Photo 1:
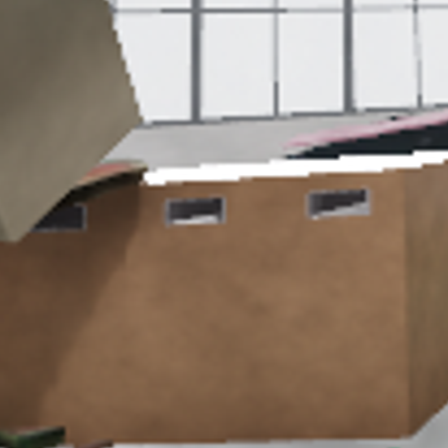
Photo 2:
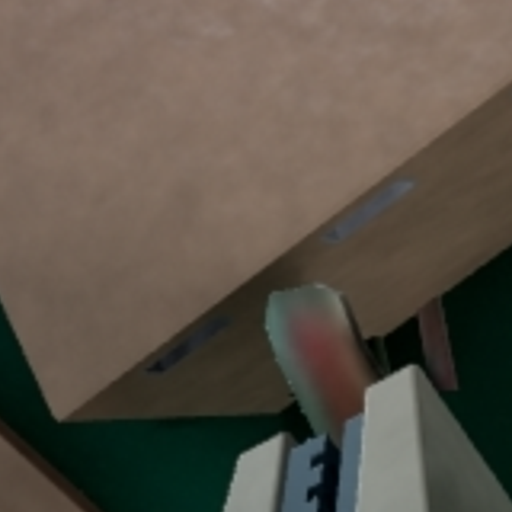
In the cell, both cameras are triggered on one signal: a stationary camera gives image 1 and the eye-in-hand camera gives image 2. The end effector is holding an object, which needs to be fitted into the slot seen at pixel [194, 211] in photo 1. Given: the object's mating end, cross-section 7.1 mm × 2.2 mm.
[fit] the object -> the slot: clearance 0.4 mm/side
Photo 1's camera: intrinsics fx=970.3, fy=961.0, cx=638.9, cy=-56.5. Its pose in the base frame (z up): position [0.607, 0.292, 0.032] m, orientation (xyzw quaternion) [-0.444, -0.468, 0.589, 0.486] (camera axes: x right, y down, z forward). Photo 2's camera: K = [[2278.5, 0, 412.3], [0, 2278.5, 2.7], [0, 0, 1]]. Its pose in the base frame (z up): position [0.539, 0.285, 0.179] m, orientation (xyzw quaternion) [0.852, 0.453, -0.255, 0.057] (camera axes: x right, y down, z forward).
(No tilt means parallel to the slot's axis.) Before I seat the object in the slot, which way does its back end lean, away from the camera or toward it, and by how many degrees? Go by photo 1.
Away from the camera, by 3 degrees.

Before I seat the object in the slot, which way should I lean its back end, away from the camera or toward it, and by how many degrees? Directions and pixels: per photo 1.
Toward the camera, by 3 degrees.

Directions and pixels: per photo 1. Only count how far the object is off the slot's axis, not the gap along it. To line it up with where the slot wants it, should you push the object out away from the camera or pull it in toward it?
Pull in

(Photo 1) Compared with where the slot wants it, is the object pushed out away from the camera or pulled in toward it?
Pushed out

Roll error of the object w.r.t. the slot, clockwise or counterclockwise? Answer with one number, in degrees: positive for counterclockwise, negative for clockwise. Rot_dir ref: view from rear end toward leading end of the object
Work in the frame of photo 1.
-10

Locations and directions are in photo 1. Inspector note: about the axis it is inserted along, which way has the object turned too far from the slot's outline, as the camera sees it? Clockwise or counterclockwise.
clockwise
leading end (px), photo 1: (137, 166)
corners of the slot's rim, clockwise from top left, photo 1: (167, 201), (222, 198), (222, 221), (167, 224)
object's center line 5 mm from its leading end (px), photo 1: (111, 174)
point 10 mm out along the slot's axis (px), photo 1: (148, 220)
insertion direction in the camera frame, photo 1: [0.13, 0.16, 0.98]
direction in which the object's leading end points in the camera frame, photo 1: [0.16, 0.02, 0.99]
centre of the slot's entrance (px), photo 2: (368, 211)
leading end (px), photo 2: (286, 285)
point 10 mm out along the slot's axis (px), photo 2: (426, 318)
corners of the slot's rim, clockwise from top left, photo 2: (322, 237), (396, 181), (415, 184), (341, 239)
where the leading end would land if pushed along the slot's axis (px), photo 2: (268, 250)
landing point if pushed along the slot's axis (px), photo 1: (153, 164)

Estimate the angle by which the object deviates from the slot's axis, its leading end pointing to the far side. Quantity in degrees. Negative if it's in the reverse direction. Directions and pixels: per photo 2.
-8

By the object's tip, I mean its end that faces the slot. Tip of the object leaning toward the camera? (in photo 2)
Yes
